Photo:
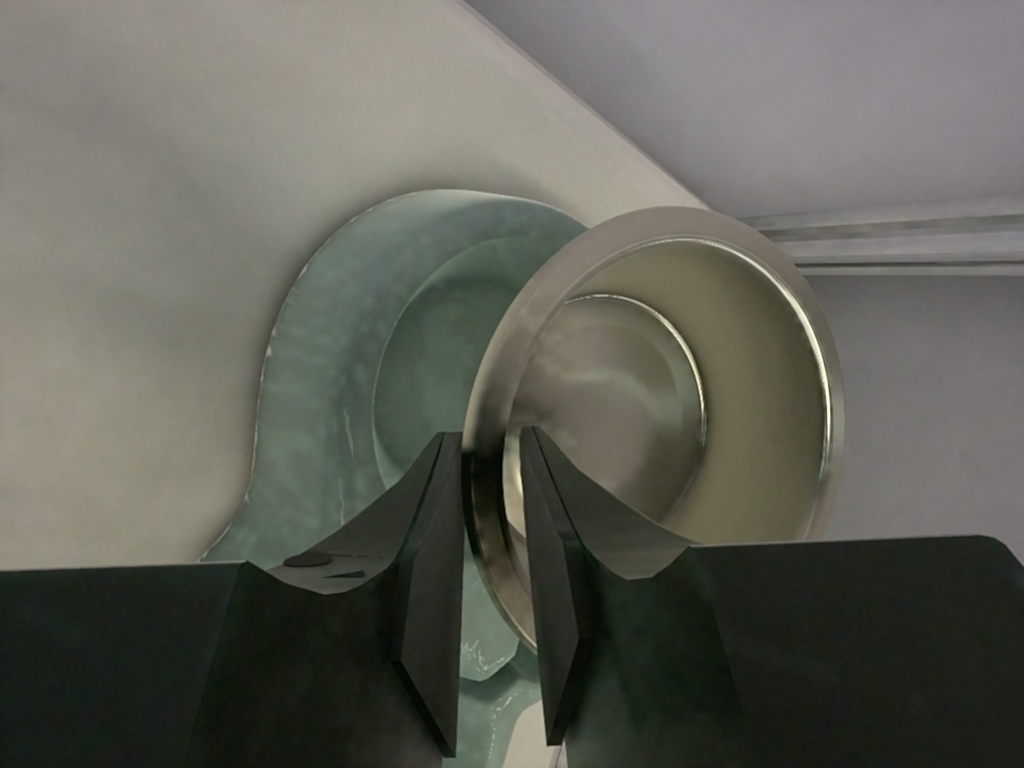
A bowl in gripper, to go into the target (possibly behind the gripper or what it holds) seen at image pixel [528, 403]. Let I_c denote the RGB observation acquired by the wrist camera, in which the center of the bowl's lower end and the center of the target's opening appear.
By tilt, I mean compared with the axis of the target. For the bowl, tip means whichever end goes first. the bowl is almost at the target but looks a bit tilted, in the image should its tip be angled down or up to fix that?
its tip should be angled up.
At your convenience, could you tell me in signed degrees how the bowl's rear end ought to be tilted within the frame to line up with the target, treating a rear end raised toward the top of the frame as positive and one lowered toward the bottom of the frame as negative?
-1.8°
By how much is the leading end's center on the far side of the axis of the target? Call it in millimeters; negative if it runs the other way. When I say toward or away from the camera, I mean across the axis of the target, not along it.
10
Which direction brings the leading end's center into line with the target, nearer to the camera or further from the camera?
nearer
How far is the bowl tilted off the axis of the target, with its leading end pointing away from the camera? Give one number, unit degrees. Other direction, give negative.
11.9
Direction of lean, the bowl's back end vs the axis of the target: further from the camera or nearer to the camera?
nearer
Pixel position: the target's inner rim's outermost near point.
(379, 357)
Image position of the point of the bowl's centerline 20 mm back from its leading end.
(637, 439)
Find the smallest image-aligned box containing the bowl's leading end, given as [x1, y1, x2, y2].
[474, 292, 704, 565]
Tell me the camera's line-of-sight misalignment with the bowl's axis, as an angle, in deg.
35.4
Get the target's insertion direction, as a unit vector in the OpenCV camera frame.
[-0.59, -0.16, 0.79]
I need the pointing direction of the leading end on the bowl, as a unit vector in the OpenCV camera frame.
[-0.43, -0.07, 0.90]
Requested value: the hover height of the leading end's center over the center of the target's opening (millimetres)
30
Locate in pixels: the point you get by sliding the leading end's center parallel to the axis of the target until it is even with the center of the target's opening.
(546, 413)
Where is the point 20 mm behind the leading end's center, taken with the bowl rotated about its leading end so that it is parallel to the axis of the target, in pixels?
(645, 444)
